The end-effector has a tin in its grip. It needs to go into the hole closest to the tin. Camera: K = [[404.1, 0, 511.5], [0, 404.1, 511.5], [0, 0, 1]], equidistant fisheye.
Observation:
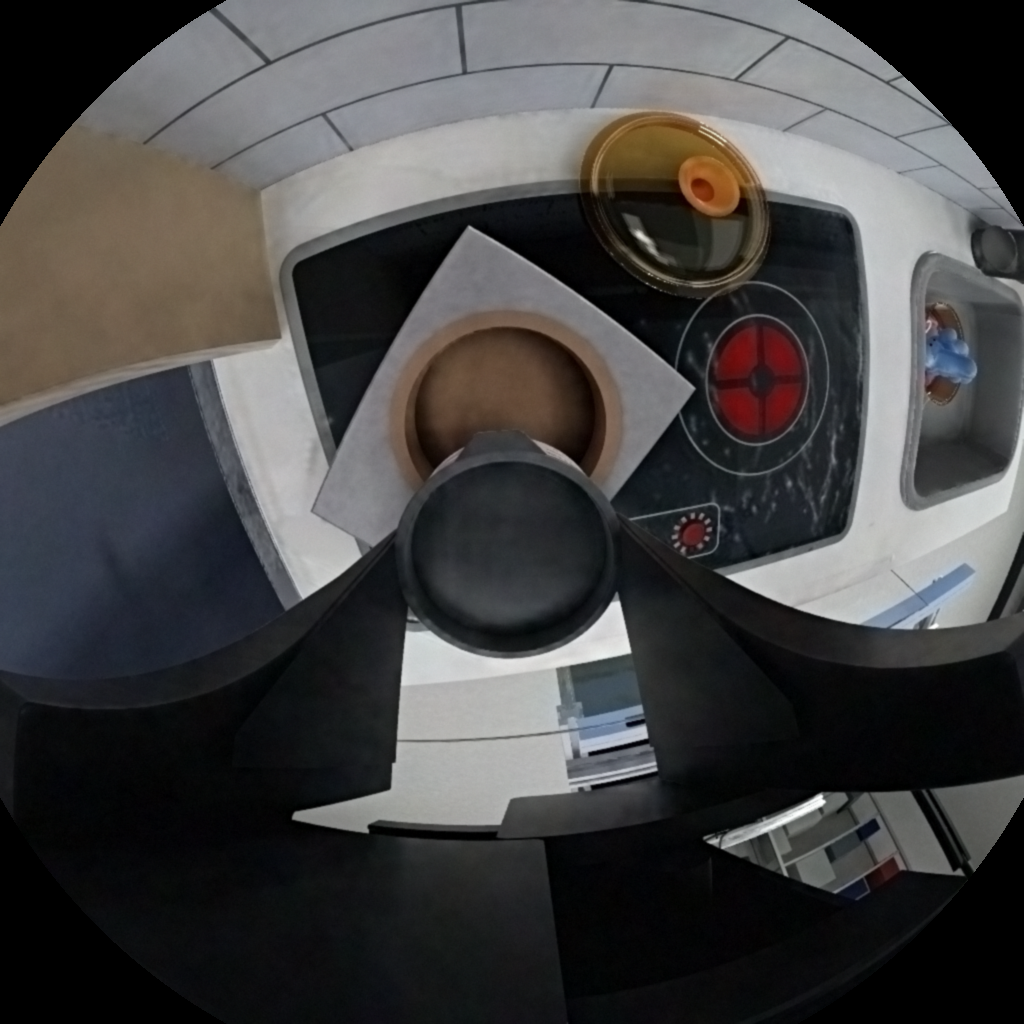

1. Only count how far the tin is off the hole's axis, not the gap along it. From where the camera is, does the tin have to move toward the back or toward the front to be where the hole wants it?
front
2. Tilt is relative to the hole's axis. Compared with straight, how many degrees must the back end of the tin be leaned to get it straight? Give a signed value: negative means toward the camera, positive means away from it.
+7°
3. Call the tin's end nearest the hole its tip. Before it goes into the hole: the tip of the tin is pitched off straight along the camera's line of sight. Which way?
Away from the lens
